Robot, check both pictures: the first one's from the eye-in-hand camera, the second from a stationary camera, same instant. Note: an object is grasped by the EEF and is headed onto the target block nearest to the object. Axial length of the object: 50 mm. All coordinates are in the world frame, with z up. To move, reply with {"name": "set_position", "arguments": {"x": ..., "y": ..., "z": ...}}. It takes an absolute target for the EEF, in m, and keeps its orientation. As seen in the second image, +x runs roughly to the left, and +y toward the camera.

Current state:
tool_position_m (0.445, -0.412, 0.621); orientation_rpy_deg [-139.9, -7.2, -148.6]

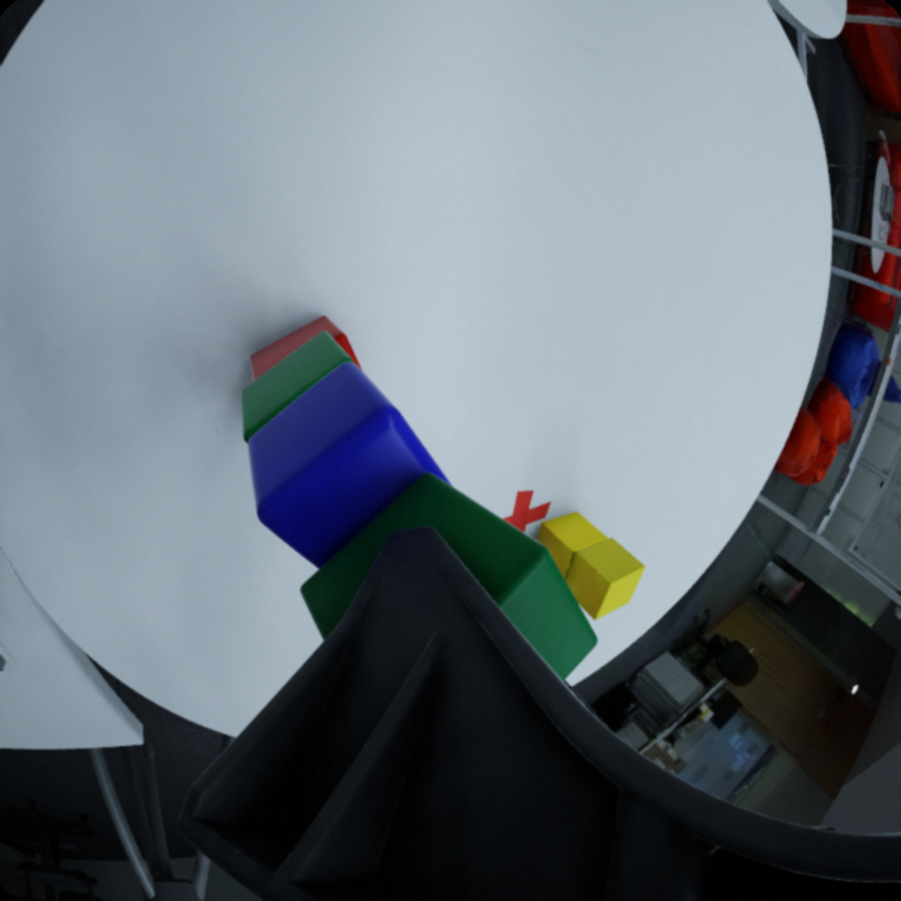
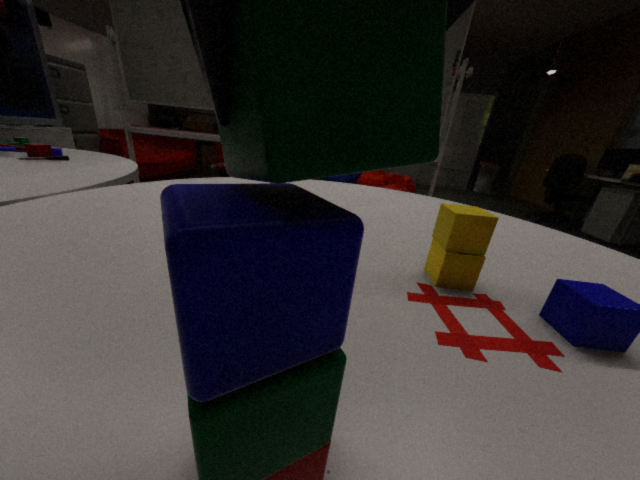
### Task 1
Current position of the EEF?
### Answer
(0.445, -0.412, 0.621)
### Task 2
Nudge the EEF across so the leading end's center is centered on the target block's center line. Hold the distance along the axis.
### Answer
{"name": "set_position", "arguments": {"x": 0.464, "y": -0.405, "z": 0.621}}
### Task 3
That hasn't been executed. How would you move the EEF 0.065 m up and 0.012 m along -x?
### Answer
{"name": "set_position", "arguments": {"x": 0.433, "y": -0.412, "z": 0.686}}
